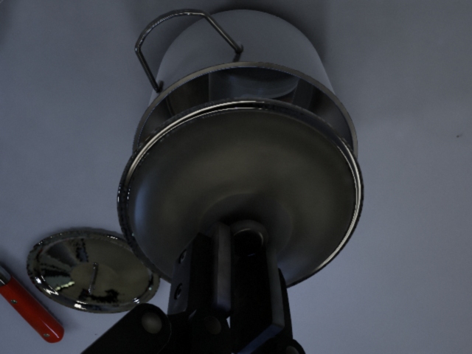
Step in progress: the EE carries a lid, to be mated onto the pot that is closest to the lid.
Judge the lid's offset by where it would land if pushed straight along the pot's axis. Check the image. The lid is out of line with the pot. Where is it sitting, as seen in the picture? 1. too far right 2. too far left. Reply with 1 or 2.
2
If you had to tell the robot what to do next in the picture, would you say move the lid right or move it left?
I'd say move it right.
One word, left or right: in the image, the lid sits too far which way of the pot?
left
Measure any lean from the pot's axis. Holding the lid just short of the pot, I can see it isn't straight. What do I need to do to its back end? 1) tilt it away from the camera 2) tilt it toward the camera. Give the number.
1
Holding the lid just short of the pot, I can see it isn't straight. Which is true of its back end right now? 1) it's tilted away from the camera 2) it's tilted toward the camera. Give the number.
2
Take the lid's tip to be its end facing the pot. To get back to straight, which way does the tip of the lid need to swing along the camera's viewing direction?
Toward the camera
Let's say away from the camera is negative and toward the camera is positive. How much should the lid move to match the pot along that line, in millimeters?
+5.7 mm
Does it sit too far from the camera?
Yes.
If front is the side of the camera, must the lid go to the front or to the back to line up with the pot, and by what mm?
To the front, 5.7 mm.
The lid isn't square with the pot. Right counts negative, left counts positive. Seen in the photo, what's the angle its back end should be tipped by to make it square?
3°
